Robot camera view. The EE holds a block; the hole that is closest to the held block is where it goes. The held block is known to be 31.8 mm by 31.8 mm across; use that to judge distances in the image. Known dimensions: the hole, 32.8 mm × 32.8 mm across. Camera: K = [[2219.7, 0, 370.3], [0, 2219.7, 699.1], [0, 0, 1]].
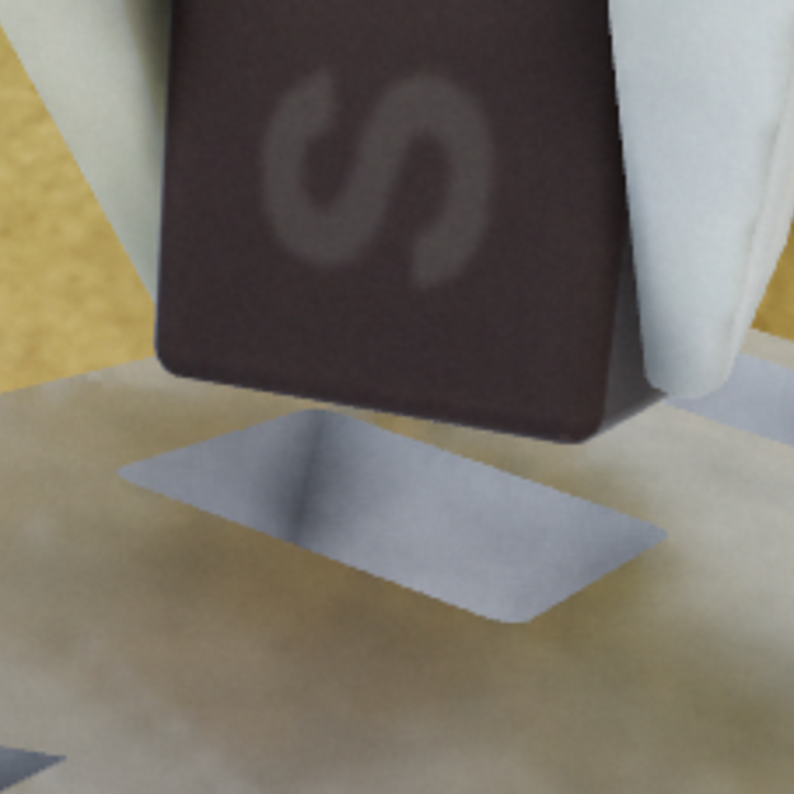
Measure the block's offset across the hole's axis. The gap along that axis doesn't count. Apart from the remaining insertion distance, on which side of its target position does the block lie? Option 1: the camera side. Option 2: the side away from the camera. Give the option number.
1
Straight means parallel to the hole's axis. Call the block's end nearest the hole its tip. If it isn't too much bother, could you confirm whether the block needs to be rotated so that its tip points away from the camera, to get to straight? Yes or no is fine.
Yes
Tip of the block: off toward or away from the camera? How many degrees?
Toward, 2.7°
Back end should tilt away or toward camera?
toward
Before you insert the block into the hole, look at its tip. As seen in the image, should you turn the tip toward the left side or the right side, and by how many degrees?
The left side, 7.7 degrees
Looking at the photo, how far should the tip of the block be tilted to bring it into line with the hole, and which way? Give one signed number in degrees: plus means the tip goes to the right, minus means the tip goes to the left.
-7.7°
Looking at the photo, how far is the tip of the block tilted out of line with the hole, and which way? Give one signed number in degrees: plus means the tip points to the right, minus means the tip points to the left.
7.7°
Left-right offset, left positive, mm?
-1 mm
